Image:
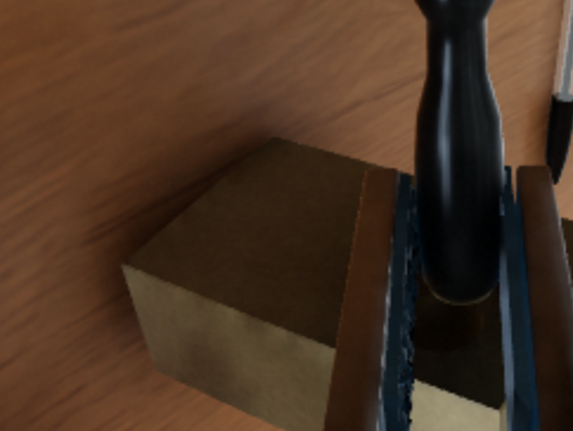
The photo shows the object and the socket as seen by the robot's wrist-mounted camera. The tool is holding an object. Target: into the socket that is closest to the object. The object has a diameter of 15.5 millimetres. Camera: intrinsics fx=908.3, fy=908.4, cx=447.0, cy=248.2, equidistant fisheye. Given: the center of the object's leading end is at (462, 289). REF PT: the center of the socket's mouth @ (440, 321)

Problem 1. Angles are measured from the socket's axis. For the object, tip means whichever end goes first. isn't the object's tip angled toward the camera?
yes

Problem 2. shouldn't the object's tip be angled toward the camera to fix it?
no

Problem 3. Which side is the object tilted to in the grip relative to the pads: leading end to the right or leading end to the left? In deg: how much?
Right, 1°

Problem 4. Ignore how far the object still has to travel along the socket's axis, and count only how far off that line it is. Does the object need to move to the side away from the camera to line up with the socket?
No

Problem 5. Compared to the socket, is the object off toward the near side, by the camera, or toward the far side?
Toward the far side, 2.2 mm.
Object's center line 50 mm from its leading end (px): (456, 39)
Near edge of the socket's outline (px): (441, 352)
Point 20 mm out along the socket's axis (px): (438, 237)
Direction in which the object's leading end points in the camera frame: [0.03, 0.81, 0.59]
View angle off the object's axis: 51°
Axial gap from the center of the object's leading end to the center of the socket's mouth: 6.0 mm
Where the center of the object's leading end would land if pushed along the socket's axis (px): (462, 312)
